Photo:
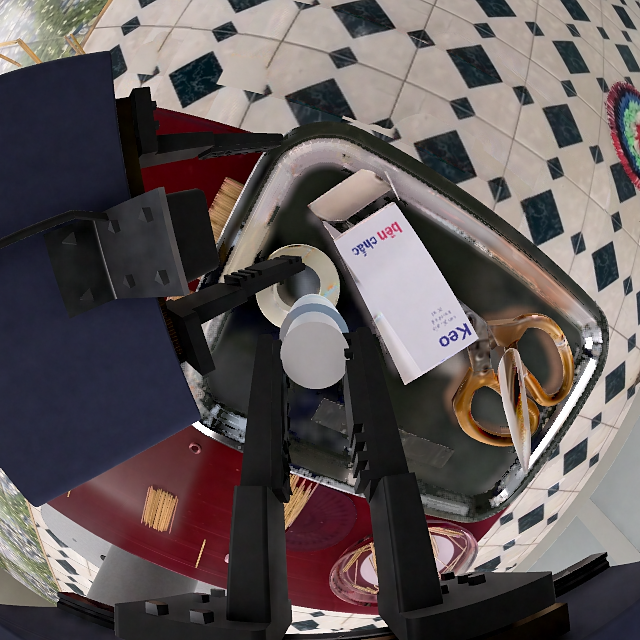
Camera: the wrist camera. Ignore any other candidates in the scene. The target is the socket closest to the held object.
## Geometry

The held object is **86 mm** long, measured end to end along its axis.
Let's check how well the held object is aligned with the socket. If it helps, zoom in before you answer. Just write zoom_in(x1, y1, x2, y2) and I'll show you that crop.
zoom_in(210, 200, 400, 390)
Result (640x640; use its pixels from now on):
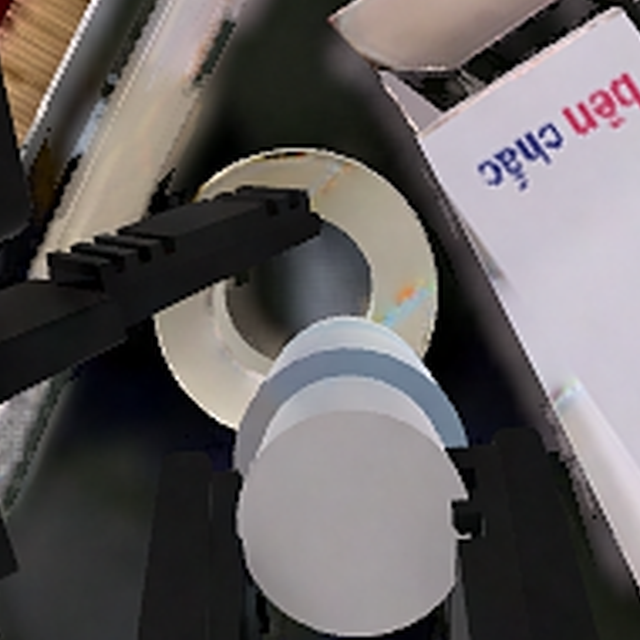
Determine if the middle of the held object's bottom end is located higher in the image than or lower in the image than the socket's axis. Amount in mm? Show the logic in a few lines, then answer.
Leading end at [348, 387], socket at [293, 298]
Gap along the axis ≈ 20.0 mm
Pushed straight in, it lands at [347, 362]
Its miss has a component of 64.2 px toward the bottom of the picture
Scale that way ≈ 5.99 px/mm
Offset = 64.2 / 5.99 = 10.7 mm
Answer: 10.7 mm lower
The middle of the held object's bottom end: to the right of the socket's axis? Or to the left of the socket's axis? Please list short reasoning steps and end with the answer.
Leading end at [348, 387], socket at [293, 298]
Gap along the axis ≈ 20.0 mm
Pushed straight in, it lands at [347, 362]
Its miss has a component of 53.5 px right
Scale that way ≈ 6.07 px/mm
Offset = 53.5 / 6.07 = 8.8 mm
Answer: Right
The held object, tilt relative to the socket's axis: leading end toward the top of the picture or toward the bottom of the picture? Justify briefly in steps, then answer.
Leading end at [348, 387]
50 mm back along its center line: [350, 442]
If it were straight, that would be at [352, 486]
The difference has a component of 43.7 px toward the top of the picture
At about 9.34 px/mm, that's 43.7 / 9.34 = 4.7 mm
Its rear end leans asin(4.7 / 50) = 5° that way, so its leading end points toward the bottom of the picture
Answer: Down
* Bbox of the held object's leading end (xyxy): [277, 316, 419, 457]
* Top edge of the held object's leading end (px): [348, 314]
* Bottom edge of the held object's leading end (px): [348, 458]
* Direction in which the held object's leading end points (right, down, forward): [-0.02, -0.13, 0.99]
